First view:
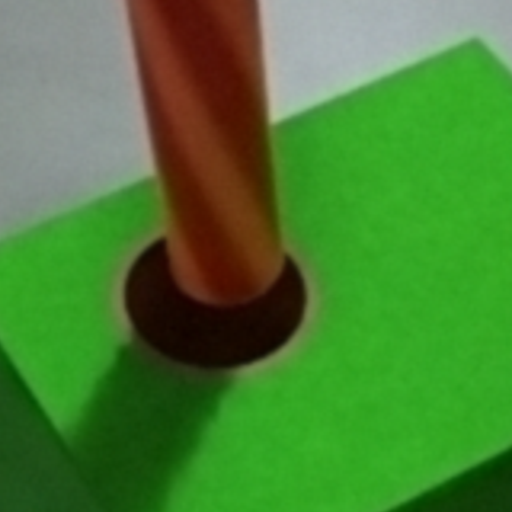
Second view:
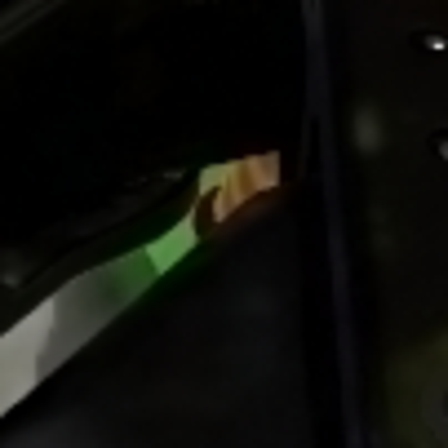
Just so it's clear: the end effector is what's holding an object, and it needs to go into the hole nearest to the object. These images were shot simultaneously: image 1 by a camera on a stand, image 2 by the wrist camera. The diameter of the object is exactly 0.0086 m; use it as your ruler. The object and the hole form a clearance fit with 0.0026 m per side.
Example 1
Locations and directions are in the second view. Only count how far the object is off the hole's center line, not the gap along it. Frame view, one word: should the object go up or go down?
down

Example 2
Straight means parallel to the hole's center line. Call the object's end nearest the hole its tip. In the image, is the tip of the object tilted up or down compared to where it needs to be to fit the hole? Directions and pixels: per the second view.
down

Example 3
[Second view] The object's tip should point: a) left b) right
a

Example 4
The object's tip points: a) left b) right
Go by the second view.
b

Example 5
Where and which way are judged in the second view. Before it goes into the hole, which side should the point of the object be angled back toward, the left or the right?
It should be angled back toward the left.

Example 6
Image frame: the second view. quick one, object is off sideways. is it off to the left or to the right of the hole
to the right
